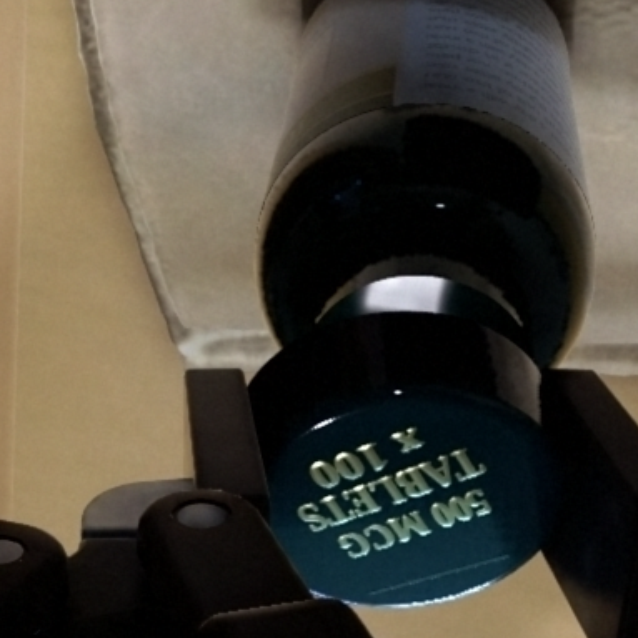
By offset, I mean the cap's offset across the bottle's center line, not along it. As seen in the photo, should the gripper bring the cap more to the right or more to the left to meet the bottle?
It should bring it more to the right.
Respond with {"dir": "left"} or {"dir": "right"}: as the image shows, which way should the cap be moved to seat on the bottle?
{"dir": "right"}
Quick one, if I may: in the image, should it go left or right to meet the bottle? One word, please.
right
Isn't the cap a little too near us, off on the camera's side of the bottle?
No
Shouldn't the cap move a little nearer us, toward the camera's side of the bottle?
Yes
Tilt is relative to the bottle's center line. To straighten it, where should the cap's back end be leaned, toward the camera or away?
It should be leaned toward the camera.
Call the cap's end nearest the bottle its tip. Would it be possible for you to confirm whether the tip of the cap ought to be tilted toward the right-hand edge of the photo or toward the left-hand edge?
It ought to be tilted toward the right-hand edge.
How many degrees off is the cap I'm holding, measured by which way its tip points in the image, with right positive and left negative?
-8°
